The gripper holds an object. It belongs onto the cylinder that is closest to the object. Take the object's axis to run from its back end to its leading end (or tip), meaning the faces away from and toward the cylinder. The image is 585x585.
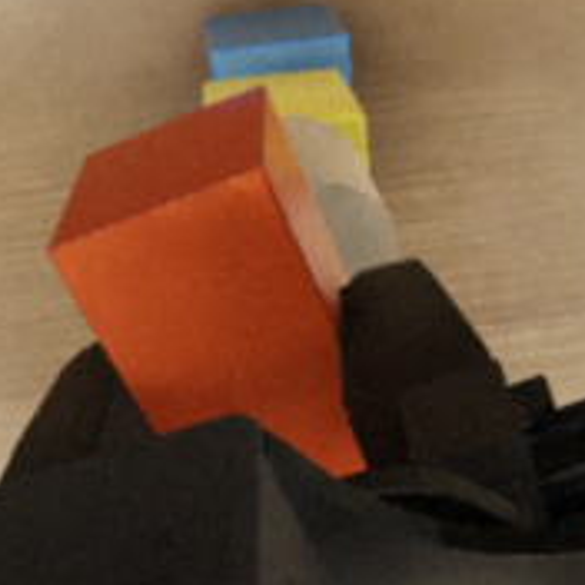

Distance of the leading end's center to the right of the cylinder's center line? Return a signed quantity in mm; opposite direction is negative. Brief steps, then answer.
Leading end at (252,285), cylinder at (310,264)
Gap along the axis ≈ 3.5 mm
Pushed straight on, it lands at (250,274)
Its miss has a component of 60.2 px left
Scale that way ≈ 6.17 px/mm
Offset = 60.2 / 6.17 = 9.8 mm
Final answer: -9.8
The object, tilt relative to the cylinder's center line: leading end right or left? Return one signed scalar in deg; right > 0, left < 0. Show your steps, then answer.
Leading end at (252,285)
20 mm back along its center line: (251,358)
If it were straight, that would be at (265,356)
The difference has a component of 13.6 px left
At about 7.09 px/mm, that's 13.6 / 7.09 = 1.9 mm
Its back end leans asin(1.9 / 20) = 5° that way, so its leading end points right
Final answer: 5
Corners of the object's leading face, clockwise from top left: (82,156), (265,82), (399,395), (242,446)
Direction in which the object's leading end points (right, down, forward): [0.01, -0.53, 0.85]
